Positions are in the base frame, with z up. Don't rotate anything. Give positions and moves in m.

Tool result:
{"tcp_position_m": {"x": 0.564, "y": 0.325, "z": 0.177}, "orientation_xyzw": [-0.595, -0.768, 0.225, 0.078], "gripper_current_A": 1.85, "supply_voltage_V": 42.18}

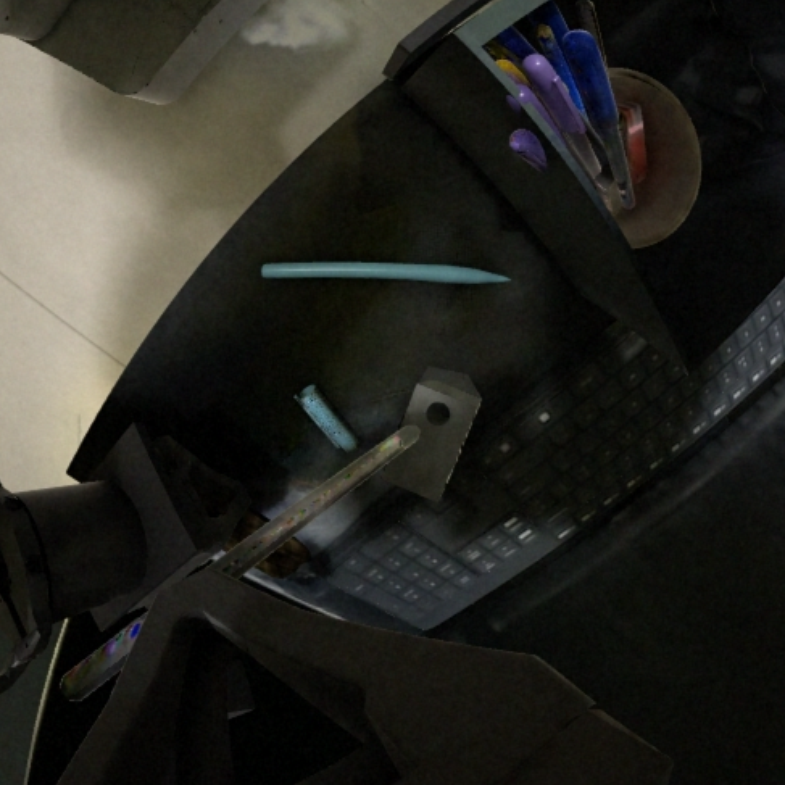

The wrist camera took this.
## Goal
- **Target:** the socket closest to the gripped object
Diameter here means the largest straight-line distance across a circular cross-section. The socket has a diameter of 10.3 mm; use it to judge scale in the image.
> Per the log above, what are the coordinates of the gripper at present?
{"x": 0.564, "y": 0.325, "z": 0.177}

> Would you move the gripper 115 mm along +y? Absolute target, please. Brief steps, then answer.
Now at {"x": 0.564, "y": 0.325, "z": 0.177}
Move by {"x": 0.000, "y": 0.115, "z": 0.000}
x: 0.564 + 0.000 = 0.564
y: 0.325 + 0.115 = 0.440
z: 0.177 + 0.000 = 0.177
So: {"x": 0.564, "y": 0.440, "z": 0.177}
